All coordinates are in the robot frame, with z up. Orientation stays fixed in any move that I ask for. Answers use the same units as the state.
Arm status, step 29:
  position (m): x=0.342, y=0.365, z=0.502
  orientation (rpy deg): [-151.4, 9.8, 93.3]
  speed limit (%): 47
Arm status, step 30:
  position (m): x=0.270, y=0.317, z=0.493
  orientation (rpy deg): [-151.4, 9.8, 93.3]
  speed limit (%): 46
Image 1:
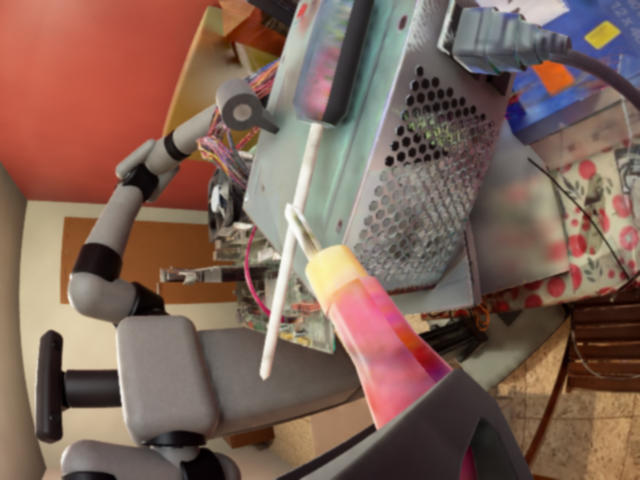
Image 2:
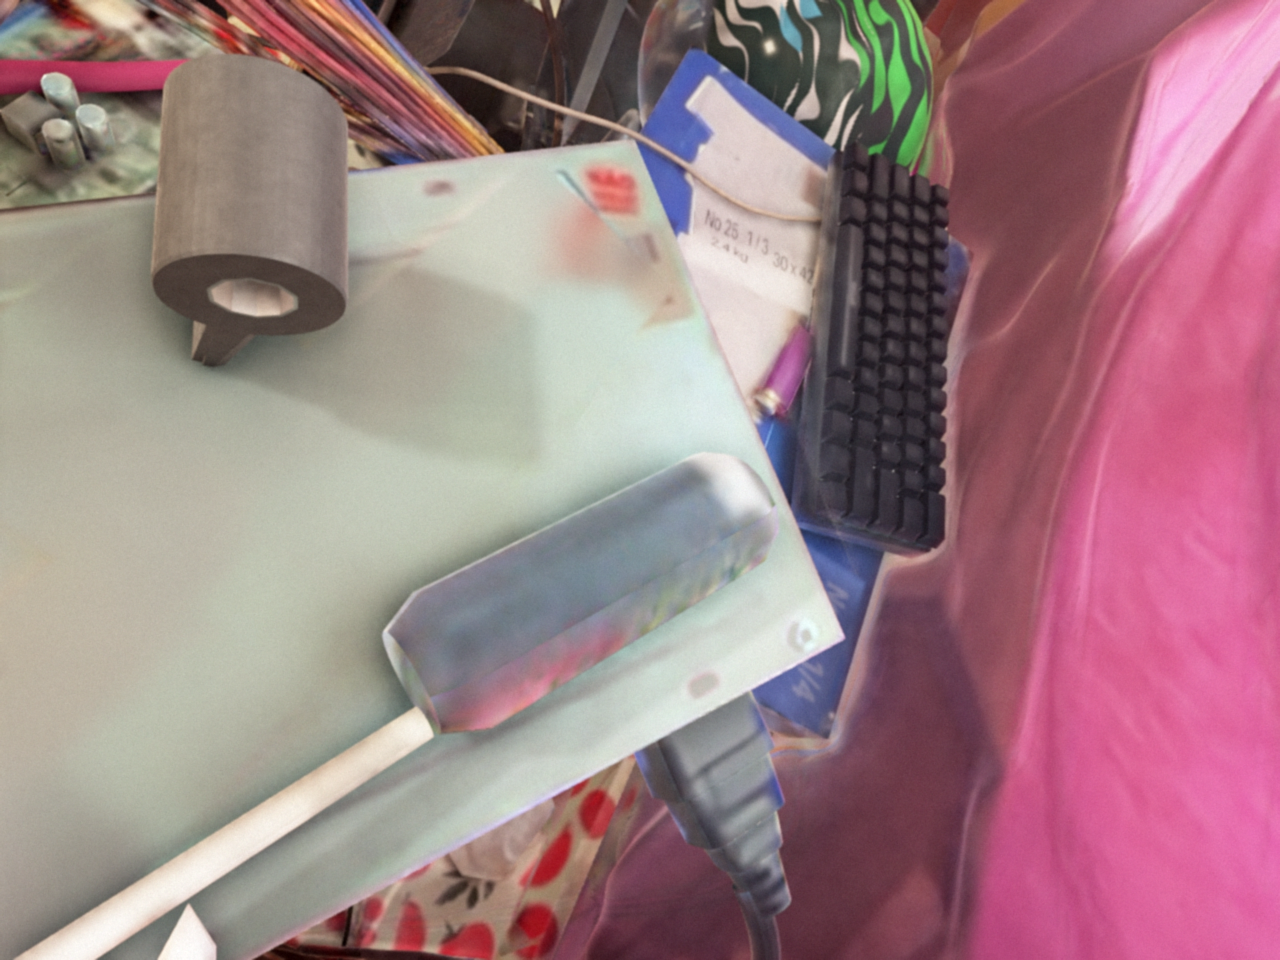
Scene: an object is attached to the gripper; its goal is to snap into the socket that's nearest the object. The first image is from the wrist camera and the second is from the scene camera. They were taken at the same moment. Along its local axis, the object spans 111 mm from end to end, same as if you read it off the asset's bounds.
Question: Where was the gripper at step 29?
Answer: x=0.342, y=0.365, z=0.502
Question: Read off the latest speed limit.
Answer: 46%
